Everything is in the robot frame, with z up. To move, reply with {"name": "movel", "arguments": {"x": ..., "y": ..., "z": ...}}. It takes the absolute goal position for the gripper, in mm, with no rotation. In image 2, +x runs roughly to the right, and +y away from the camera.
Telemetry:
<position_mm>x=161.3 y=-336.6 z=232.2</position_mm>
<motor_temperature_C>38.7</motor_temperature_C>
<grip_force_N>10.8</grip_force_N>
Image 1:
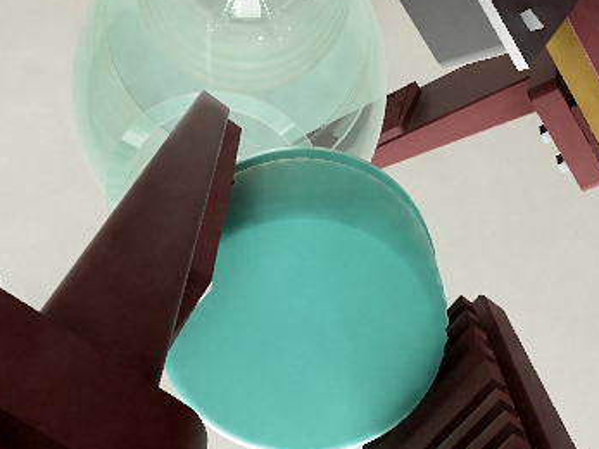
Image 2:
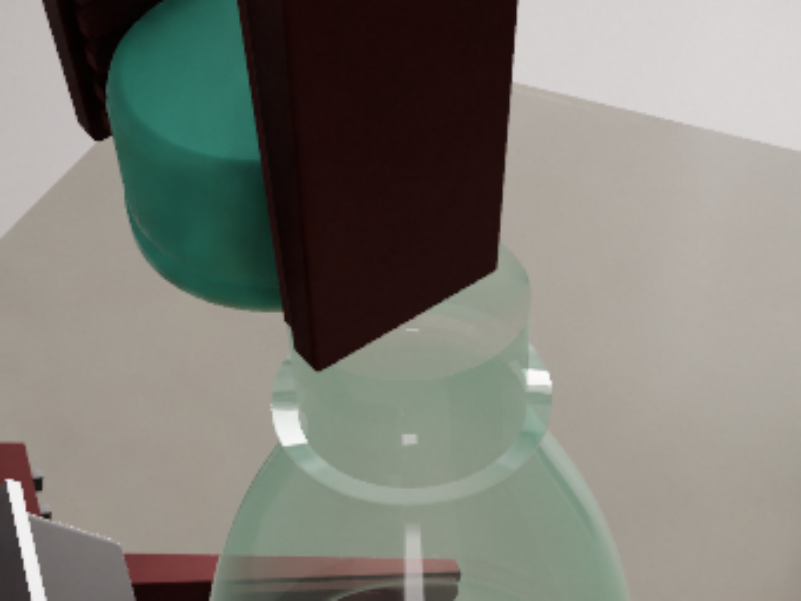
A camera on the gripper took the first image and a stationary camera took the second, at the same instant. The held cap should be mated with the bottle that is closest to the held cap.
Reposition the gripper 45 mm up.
{"name": "movel", "arguments": {"x": 161.3, "y": -336.6, "z": 277.2}}
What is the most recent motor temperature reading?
38.7 C
